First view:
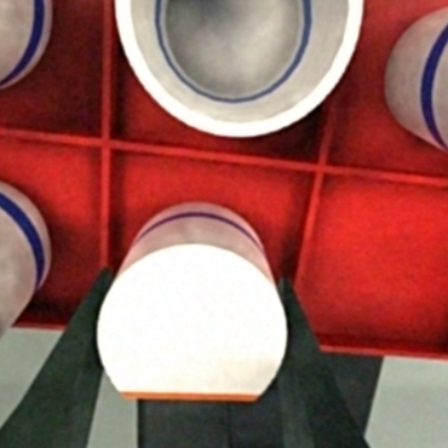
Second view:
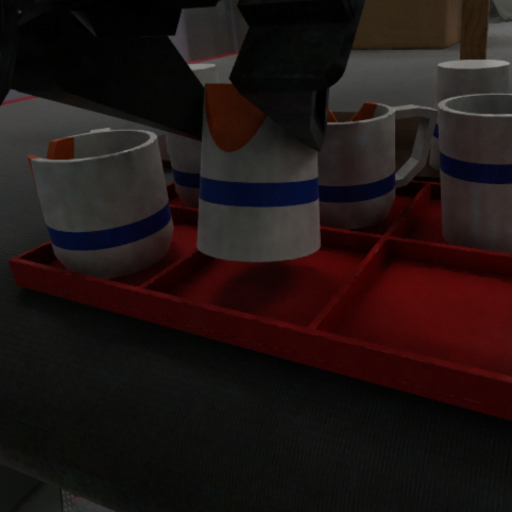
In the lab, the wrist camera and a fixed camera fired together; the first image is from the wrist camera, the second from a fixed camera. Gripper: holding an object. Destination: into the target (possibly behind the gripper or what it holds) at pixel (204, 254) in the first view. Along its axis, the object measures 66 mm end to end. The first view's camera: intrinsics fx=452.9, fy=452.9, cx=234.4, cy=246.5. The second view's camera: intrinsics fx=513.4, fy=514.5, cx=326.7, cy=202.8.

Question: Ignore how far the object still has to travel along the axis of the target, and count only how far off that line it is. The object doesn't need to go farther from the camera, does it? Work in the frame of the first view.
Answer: No, it doesn't.
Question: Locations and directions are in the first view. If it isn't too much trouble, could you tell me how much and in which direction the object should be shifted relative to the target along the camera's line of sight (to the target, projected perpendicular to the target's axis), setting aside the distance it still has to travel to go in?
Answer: 3.0 mm toward the camera
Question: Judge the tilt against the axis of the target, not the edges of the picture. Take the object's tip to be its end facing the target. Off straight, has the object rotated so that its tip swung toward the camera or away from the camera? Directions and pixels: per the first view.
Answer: Away from the camera
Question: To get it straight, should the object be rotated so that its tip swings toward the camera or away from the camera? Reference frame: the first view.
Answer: Toward the camera
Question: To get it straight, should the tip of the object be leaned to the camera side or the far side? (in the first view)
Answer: Lean it 12° to the camera side.
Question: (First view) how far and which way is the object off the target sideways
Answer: 2.5 mm left
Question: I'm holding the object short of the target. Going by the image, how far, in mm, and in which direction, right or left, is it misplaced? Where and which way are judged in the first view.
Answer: 2.5 mm, left
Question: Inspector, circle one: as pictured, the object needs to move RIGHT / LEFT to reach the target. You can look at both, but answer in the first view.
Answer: Right
